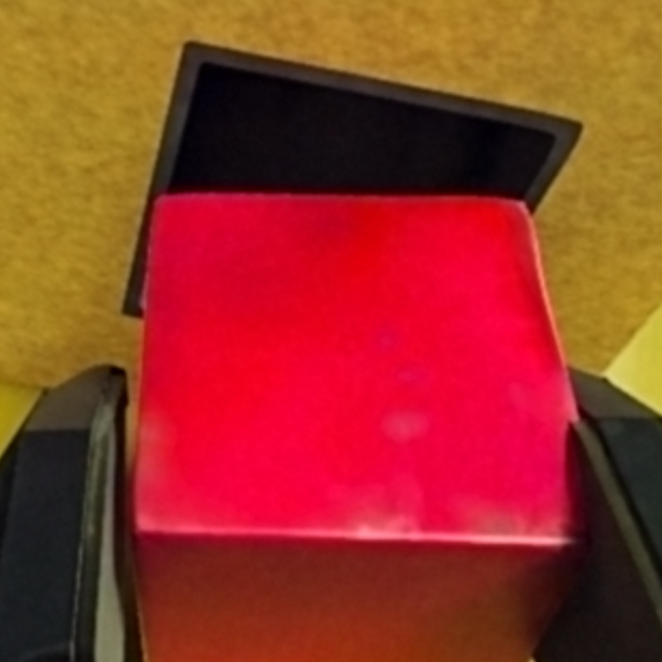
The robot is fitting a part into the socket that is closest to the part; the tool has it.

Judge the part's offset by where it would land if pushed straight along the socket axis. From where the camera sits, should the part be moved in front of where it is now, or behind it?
in front

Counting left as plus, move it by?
-0.7 mm

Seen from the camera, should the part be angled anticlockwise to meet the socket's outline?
No

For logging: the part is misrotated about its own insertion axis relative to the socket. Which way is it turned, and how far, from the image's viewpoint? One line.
counterclockwise 11.8 degrees

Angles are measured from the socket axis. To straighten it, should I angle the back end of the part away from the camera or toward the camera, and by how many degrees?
Toward the camera, 2.3 degrees

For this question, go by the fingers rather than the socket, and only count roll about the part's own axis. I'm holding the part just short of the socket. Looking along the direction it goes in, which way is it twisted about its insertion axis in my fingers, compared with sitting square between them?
Clockwise

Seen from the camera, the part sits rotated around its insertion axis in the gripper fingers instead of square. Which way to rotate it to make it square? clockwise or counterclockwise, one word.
counterclockwise
